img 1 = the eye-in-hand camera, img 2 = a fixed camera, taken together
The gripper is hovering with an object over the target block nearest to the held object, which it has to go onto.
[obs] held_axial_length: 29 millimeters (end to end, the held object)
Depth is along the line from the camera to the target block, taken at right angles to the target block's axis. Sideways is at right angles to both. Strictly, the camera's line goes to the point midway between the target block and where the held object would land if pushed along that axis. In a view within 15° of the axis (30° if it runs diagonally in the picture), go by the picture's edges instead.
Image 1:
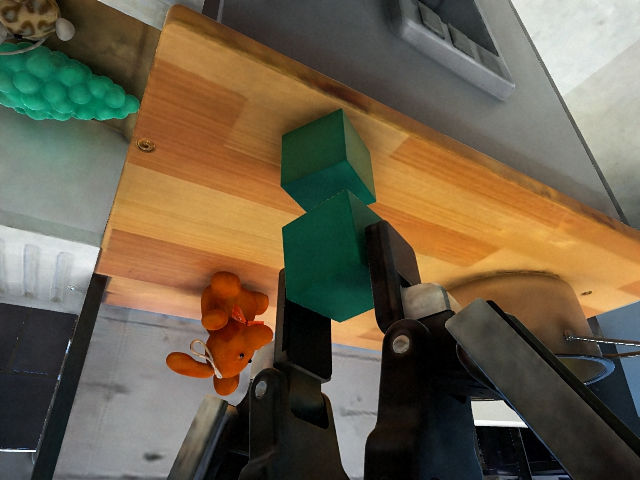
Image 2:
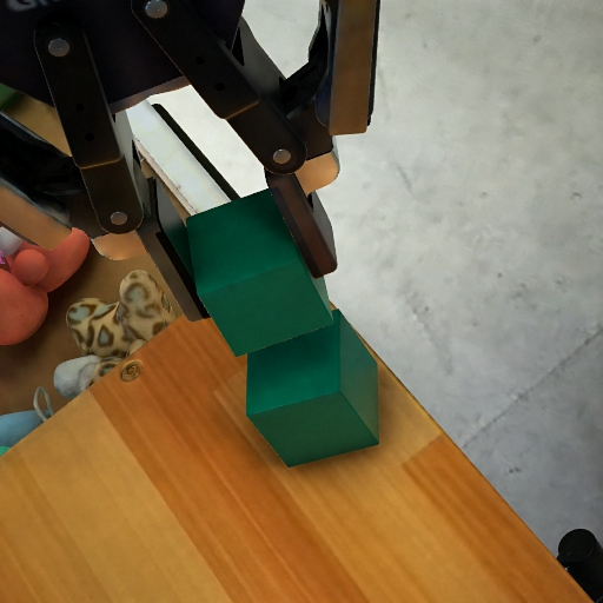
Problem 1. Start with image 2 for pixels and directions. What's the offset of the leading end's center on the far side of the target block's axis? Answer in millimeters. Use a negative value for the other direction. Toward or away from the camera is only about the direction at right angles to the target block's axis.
2

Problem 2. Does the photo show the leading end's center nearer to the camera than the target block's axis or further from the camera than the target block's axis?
further

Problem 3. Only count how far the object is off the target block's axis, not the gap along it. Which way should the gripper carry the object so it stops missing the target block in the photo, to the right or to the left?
It should carry it to the left.

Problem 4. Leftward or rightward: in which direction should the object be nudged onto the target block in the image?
Leftward

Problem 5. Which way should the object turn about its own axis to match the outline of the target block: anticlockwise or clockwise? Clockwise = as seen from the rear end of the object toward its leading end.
clockwise

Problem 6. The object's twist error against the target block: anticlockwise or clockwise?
The twist error is anticlockwise.

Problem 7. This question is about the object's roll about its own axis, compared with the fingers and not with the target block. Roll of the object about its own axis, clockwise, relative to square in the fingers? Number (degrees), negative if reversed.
-1
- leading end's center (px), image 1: (337, 226)
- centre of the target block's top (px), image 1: (329, 194)
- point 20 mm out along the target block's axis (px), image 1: (332, 236)
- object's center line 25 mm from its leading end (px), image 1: (347, 285)
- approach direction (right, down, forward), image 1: [-0.03, -0.84, 0.54]
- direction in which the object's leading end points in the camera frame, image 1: [-0.11, -0.81, 0.58]
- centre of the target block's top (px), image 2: (292, 361)
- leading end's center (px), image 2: (277, 302)
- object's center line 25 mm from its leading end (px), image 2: (245, 246)
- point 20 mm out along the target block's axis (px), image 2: (261, 321)
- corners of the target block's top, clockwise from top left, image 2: (246, 332), (339, 306), (340, 391), (244, 416)
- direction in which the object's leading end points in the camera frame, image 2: [0.33, 0.60, 0.73]
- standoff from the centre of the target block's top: 20 mm
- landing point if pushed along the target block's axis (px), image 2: (307, 342)
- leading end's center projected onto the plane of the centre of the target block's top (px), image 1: (334, 184)
